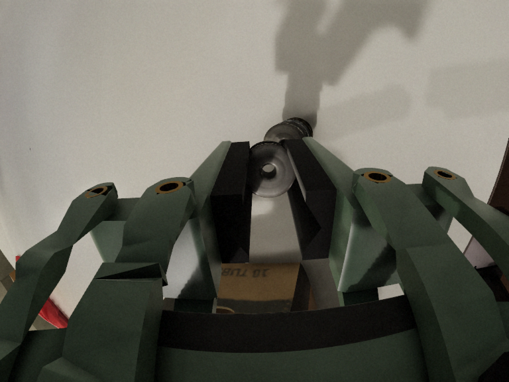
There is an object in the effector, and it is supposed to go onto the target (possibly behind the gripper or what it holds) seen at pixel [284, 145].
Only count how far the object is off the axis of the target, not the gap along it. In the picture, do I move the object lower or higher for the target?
Move it higher in the picture.
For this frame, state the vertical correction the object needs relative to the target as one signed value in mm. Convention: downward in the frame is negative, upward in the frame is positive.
+5.7 mm
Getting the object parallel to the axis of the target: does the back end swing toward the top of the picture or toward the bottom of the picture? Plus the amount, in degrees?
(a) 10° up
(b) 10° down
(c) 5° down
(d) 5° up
c
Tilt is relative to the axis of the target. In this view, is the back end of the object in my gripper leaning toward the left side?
No
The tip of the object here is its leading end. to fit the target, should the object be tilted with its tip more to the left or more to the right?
right
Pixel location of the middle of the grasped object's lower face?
(268, 165)
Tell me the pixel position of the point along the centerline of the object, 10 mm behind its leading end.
(268, 170)
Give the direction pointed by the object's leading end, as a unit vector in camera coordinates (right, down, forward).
[0.03, -0.31, 0.95]
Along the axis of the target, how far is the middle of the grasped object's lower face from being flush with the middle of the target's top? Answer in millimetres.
18.4 mm
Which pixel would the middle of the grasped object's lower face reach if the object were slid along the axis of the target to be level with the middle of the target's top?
(277, 155)
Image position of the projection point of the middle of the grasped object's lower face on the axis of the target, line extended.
(276, 153)
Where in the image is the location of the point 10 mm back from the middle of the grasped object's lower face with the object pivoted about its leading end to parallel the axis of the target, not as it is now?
(262, 172)
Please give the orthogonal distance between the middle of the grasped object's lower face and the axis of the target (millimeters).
6.6 mm
